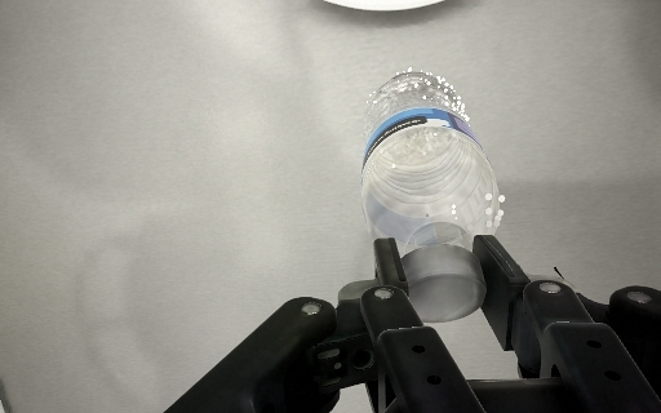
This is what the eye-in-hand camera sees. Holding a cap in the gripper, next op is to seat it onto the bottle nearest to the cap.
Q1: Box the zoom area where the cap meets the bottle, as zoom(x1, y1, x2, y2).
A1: zoom(350, 160, 510, 320)
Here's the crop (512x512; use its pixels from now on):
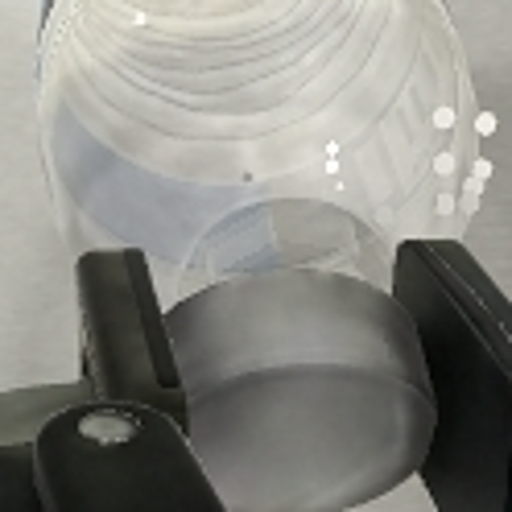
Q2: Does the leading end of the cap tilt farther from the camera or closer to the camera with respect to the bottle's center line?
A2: Closer
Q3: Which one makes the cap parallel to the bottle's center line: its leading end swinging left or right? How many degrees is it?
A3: 0 degrees
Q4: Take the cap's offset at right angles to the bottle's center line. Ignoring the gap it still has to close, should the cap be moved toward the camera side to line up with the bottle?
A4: No
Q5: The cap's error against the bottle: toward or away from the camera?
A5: Toward
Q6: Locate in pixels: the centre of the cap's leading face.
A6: (273, 353)
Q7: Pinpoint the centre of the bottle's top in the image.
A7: (295, 332)
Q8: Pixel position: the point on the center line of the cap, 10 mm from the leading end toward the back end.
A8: (288, 433)
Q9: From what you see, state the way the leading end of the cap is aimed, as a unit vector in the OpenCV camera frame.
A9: [-0.01, -0.73, 0.69]
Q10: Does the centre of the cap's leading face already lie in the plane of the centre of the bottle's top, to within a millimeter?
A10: No
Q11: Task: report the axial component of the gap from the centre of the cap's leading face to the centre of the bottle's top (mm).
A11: 10.5 mm
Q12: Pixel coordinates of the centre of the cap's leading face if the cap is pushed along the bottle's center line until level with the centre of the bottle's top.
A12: (263, 300)
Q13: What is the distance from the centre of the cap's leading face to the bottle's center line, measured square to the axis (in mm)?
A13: 5.6 mm
